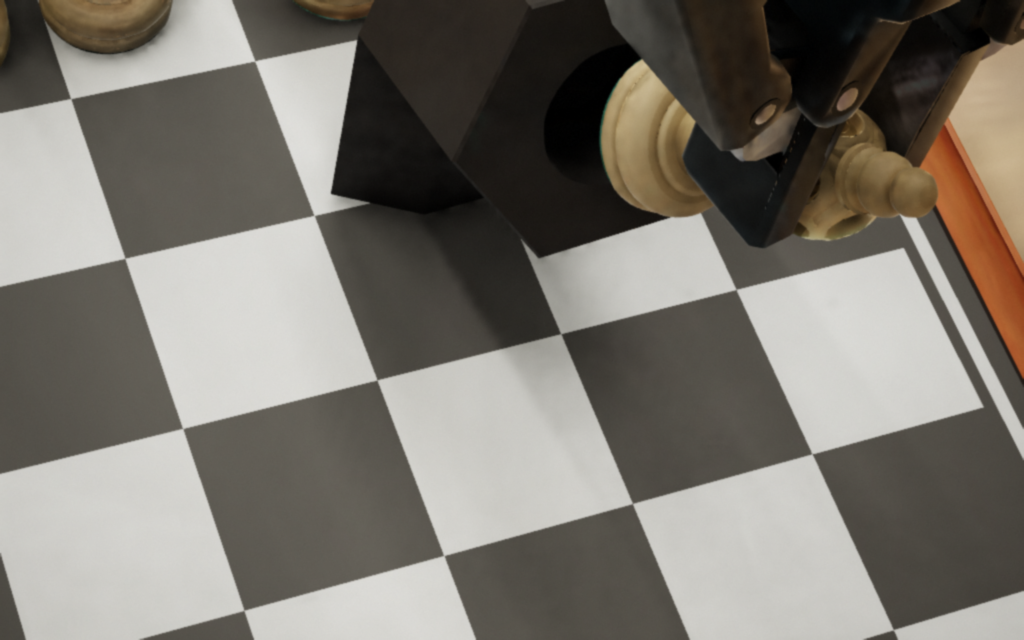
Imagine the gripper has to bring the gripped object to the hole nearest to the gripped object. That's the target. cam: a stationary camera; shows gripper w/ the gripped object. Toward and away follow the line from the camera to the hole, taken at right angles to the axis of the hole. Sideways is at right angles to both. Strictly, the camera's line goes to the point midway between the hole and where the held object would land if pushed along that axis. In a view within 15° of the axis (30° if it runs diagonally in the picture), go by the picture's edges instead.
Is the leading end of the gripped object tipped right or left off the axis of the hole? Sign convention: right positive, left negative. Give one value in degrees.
-22
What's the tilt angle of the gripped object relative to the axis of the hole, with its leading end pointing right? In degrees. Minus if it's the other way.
-22
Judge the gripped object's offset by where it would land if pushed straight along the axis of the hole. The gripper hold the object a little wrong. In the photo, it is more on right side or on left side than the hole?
Right side
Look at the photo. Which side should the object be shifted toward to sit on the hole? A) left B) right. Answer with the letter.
A
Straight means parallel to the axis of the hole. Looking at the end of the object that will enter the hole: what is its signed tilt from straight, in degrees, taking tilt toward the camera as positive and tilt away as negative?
-9°
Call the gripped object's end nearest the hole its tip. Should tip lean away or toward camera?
toward
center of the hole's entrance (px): [616, 114]
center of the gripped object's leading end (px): [658, 131]
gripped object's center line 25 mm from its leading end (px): [752, 154]
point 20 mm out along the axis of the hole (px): [668, 175]
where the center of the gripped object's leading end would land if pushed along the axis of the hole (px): [635, 103]
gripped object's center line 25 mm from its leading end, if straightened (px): [726, 209]
